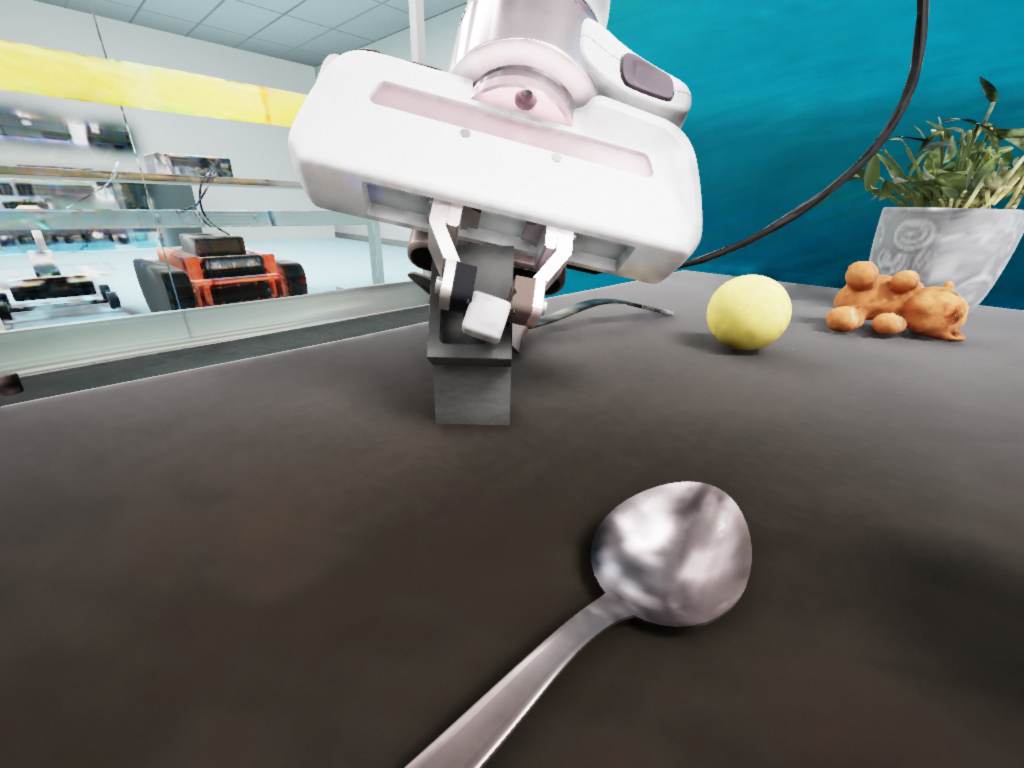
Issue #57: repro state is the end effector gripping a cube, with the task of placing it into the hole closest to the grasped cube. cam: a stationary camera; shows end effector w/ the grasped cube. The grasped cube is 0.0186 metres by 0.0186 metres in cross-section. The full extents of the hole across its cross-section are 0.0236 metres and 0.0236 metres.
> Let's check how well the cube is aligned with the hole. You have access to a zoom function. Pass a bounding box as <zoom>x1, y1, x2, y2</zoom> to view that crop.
<zoom>400, 240, 570, 410</zoom>
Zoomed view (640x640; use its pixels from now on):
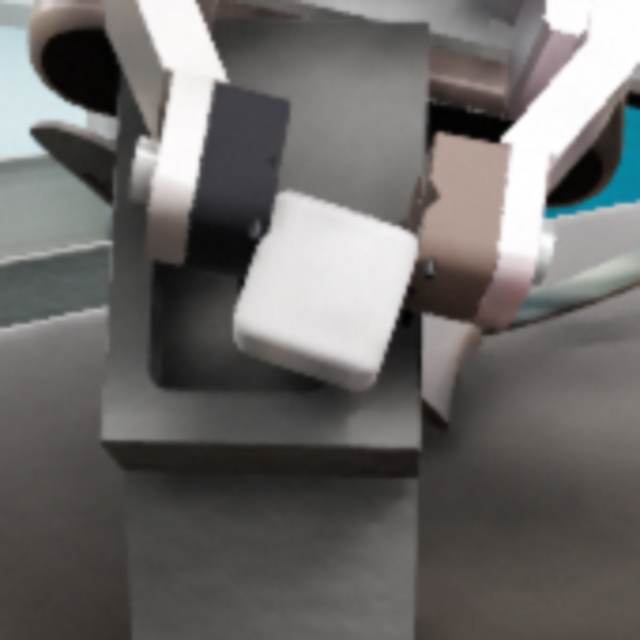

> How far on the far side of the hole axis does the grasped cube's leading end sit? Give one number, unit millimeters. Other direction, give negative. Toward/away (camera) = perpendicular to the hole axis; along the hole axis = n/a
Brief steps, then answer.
Leading end at (322, 308), hole at (240, 304)
Gap along the axis ≈ 3.8 mm
Pushed straight in, it lands at (323, 316)
Its miss has a component of 30.0 px nearer to the camera
Scale that way ≈ 7.28 px/mm
Offset = 30.0 / 7.28 = 4.1 mm
Answer: -4.1

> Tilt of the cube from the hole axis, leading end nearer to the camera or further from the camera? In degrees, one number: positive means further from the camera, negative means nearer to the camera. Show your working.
If it were straight, the cube would be seen about 17° from end-on
It's seen about 10° from end-on
Its tail end leans 17 - 10 = 7° nearer to the camera, so its leading end points further from the camera
Answer: +7

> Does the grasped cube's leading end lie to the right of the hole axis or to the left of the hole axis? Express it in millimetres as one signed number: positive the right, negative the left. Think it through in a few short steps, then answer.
Leading end at (322, 308), hole at (240, 304)
Gap along the axis ≈ 3.8 mm
Pushed straight in, it lands at (323, 316)
Its miss has a component of 78.5 px to the right
Scale that way ≈ 7.55 px/mm
Offset = 78.5 / 7.55 = 10.4 mm
Answer: +10.4

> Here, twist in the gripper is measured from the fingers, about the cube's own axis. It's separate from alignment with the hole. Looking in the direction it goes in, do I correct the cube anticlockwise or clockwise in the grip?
anticlockwise

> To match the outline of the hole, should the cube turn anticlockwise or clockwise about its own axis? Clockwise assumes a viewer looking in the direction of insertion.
anticlockwise
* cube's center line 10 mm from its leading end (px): (324, 293)
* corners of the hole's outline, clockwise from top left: (155, 217), (332, 221), (326, 393), (146, 389)
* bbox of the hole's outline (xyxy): [146, 217, 332, 393]
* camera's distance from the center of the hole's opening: 21.9 cm
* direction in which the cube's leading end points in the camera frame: [-0.09, 0.04, 1.00]
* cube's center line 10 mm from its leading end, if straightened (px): (318, 284)
